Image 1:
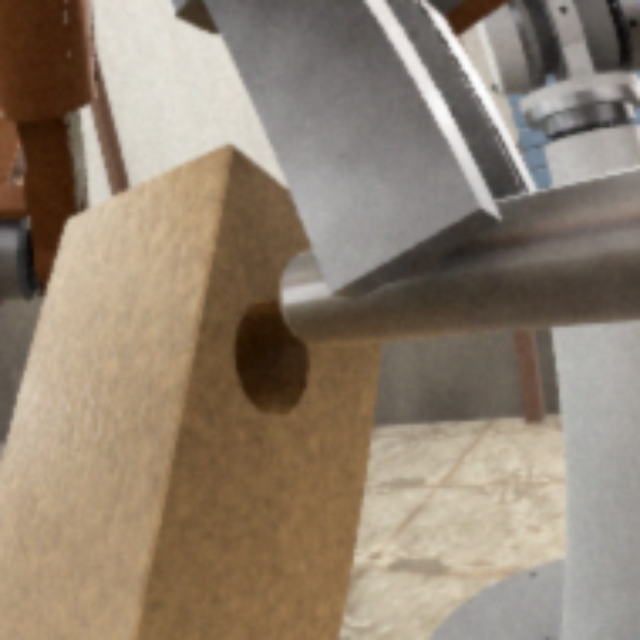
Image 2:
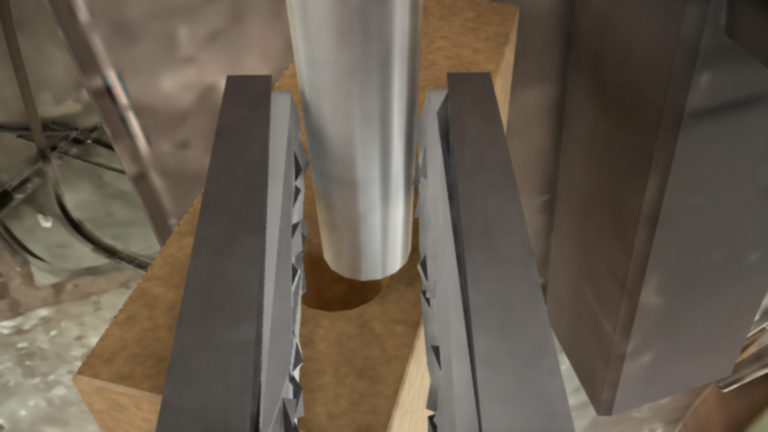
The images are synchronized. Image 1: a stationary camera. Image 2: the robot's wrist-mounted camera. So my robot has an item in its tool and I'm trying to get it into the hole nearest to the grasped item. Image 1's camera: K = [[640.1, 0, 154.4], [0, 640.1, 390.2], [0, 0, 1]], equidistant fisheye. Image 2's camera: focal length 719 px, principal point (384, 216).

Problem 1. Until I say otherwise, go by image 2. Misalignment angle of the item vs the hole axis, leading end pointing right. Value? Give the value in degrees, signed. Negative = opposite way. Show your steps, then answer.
Leading end at (367, 255)
30 mm back along its center line: (356, 48)
If it were straight, that would be at (354, 48)
The difference has a component of 3.0 px right
At about 10.05 px/mm, that's 3.0 / 10.05 = 0.3 mm
Its tail end leans asin(0.3 / 30) = 1° that way, so its leading end points left
Final answer: -1
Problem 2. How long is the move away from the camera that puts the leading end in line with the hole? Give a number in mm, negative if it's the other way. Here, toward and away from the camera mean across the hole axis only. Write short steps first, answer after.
Image 2: leading end at (367, 255), hole at (337, 269)
Image 1: leading end at (302, 302), hole at (274, 357)
Let g be the gap along the axis, d the offset away from image 2's camera, and s the offset to the right in image 2
s ≈ 4.2 mm
In image 2 it looks 1.3 mm out along the axis: 0.68 g + 0.74 d - 0.02 s = 1.3
In image 1 it looks -5.9 mm across the axis (down is positive): 1.0 d - 0.06 s = -5.9
Solving: g = 8.2 mm, d = -5.6 mm
Final answer: 5.6
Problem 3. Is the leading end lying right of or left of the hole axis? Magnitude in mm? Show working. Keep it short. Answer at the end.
Leading end at (367, 255), hole at (337, 269)
Gap along the axis ≈ 8.3 mm
Pushed straight in, it lands at (369, 297)
Its miss has a component of 30.2 px right
Scale that way ≈ 7.21 px/mm
Offset = 30.2 / 7.21 = 4.2 mm
Final answer: 4.2 mm right
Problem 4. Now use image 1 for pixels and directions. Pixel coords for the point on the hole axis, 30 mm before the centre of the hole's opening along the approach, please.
(496, 330)
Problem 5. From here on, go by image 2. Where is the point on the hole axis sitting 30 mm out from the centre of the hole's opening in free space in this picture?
(317, 90)
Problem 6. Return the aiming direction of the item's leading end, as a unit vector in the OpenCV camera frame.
[0.02, 0.73, 0.69]
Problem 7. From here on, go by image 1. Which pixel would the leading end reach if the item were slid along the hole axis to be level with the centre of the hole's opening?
(249, 312)
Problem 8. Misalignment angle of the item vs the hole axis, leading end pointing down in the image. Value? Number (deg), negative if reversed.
0
